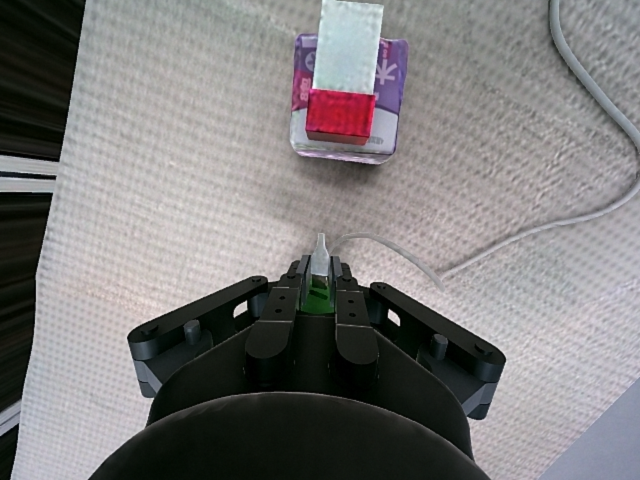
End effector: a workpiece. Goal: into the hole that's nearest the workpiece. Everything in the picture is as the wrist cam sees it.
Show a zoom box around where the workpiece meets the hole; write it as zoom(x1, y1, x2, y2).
zoom(280, 230, 380, 330)
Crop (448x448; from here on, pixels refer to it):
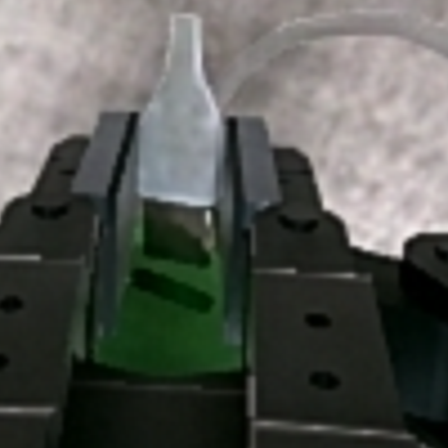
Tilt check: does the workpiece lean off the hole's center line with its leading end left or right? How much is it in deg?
13.8° right
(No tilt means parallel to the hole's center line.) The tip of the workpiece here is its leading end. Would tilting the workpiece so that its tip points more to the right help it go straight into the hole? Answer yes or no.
no
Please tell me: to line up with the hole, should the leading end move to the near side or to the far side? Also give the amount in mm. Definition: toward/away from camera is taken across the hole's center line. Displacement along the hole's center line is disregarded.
1.9 mm to the near side
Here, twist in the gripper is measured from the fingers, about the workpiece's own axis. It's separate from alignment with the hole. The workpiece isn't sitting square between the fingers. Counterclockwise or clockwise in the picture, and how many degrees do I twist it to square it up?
Counterclockwise, 18.0°
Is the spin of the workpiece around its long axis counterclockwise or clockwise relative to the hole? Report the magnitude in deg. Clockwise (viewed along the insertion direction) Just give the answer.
4.8° clockwise
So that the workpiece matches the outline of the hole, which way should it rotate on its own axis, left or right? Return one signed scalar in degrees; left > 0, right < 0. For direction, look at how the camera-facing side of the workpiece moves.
-4.8
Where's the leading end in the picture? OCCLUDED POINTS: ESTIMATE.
(178, 259)
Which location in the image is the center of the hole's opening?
(170, 289)
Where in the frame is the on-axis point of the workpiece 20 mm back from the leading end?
(181, 152)
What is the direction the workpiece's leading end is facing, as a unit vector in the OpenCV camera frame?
[-0.03, 0.98, 0.20]
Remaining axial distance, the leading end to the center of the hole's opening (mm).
5.0 mm
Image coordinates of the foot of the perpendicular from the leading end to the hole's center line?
(178, 264)
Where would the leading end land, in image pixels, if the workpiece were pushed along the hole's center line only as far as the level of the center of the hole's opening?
(170, 284)
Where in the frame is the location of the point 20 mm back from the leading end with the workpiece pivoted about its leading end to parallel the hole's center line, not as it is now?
(208, 157)
